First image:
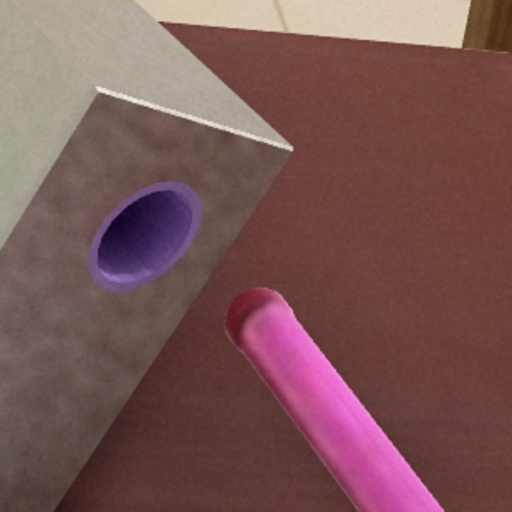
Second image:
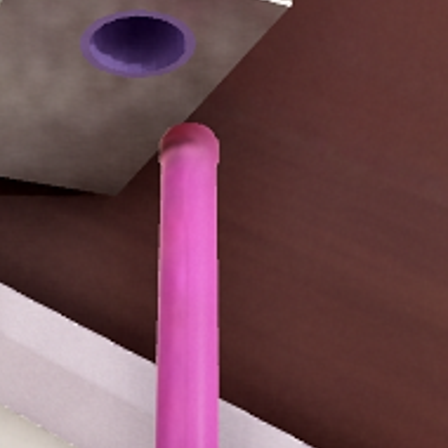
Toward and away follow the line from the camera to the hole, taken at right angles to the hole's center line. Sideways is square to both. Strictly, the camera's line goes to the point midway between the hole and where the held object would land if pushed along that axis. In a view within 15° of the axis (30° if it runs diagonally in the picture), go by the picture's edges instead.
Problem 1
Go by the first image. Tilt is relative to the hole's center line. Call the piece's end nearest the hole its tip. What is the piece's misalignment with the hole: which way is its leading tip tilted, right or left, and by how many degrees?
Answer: Right, 5 degrees
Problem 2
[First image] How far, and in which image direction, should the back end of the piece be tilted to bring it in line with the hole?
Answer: 5° to the right
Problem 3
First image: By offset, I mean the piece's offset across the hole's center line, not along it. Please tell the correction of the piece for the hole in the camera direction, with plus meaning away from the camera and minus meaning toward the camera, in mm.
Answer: -6 mm
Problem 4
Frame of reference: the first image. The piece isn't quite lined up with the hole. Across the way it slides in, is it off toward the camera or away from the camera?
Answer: away
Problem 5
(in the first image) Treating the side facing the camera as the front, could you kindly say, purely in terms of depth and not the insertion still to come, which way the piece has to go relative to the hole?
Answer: Toward the front
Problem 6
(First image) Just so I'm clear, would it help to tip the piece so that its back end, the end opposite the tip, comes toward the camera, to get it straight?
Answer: Yes
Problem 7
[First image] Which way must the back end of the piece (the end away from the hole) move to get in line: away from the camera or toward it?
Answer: Toward it
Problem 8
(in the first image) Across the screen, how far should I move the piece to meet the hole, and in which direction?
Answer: 3 mm to the left
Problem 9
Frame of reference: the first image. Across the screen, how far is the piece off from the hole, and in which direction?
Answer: 3 mm to the right
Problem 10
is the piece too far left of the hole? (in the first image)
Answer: no
